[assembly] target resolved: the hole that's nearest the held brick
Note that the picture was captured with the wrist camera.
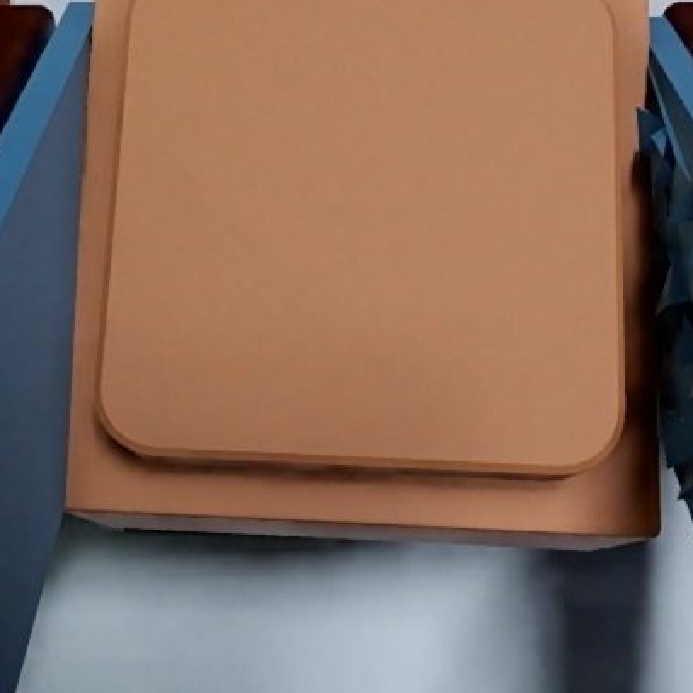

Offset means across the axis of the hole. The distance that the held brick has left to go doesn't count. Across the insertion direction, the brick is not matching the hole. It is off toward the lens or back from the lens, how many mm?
Toward the lens, 2 mm.
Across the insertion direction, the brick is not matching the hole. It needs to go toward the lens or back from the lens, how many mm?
Back from the lens, 2 mm.
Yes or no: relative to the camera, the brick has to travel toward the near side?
No
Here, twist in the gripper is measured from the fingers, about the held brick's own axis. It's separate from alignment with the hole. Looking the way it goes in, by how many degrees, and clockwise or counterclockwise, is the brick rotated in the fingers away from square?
It's rotated 2° clockwise away from square.
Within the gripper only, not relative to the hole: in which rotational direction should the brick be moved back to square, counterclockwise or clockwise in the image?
Counterclockwise
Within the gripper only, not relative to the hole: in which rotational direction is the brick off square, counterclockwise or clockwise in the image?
Clockwise
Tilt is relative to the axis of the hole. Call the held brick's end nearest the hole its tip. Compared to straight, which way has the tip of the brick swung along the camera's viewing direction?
Away from the camera
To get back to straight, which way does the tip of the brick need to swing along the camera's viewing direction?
Toward the camera
